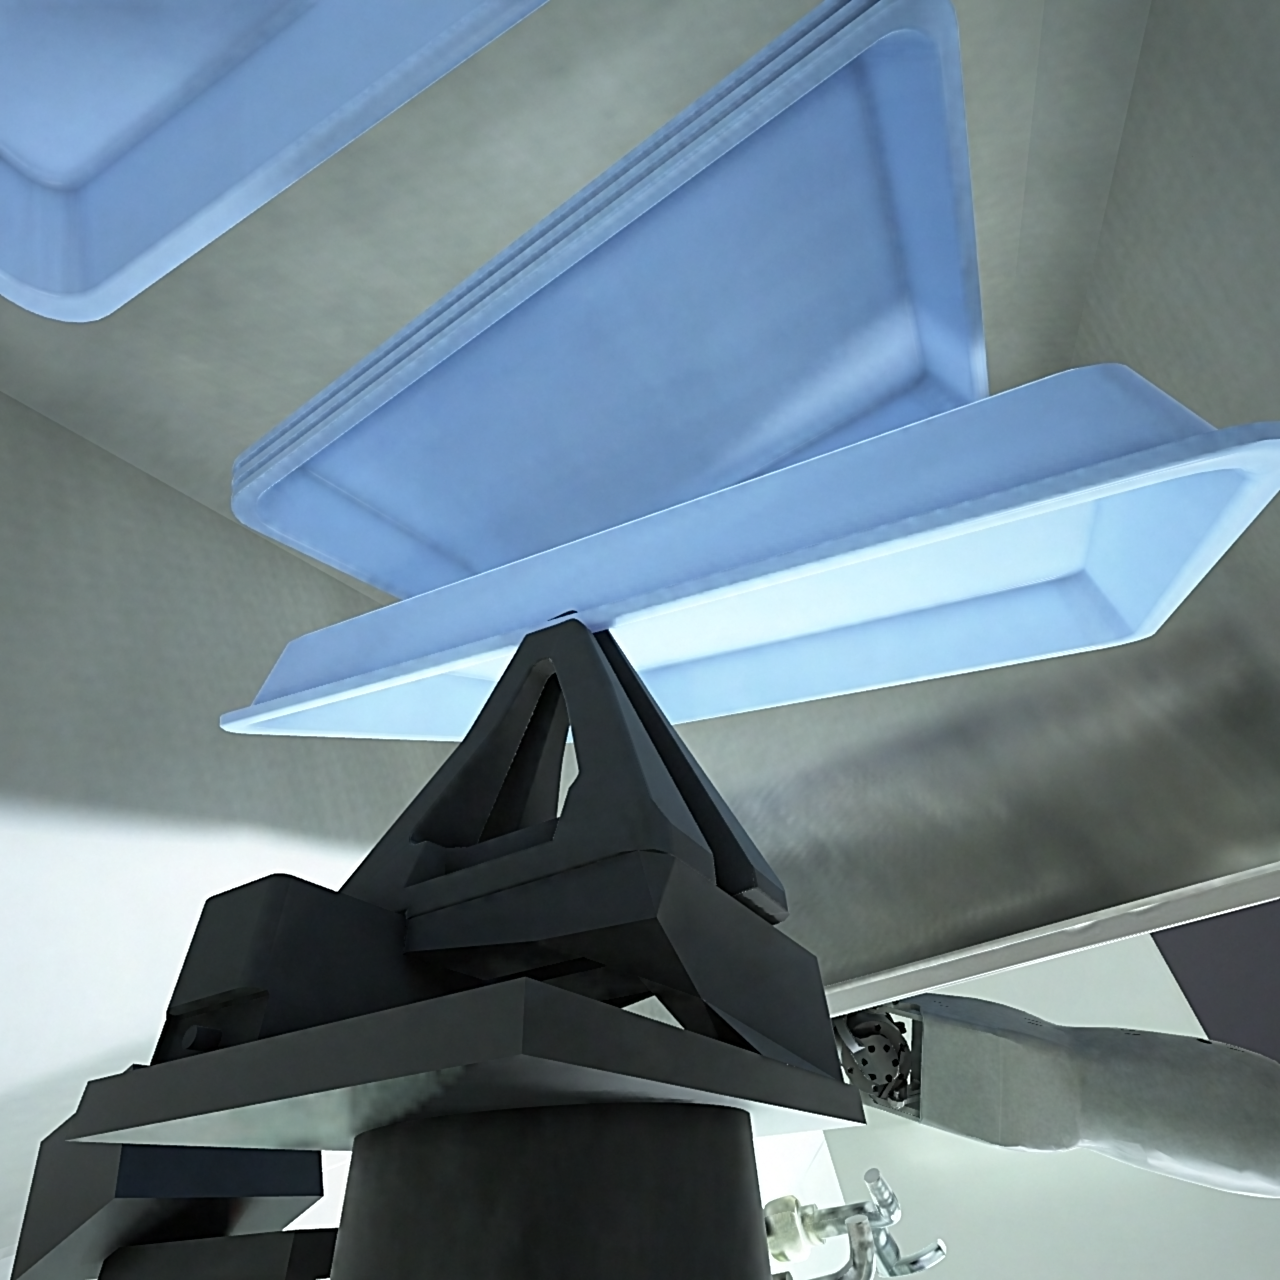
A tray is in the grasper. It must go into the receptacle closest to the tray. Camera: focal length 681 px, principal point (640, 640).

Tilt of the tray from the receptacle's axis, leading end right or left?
right
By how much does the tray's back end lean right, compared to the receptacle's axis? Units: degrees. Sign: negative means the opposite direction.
-10
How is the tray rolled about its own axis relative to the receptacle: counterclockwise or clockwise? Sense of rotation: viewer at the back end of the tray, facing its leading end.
counterclockwise
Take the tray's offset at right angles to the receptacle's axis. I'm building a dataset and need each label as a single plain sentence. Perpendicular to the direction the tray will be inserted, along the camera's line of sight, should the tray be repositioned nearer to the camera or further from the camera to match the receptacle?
It should be repositioned further from the camera.
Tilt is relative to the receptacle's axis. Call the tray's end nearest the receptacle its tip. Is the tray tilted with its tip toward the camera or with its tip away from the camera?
It's tilted 12° with its tip toward the camera.
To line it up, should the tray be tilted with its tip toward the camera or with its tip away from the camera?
Tilt it 12° with its tip away from the camera.
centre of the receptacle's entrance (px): (647, 460)
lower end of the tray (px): (698, 602)
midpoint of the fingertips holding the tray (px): (565, 624)
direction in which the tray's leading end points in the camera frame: [-0.11, -0.96, 0.24]
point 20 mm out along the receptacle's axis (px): (659, 495)
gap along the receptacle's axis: 80.4 mm
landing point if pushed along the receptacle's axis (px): (645, 447)
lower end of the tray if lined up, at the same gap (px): (698, 612)
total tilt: 16 degrees
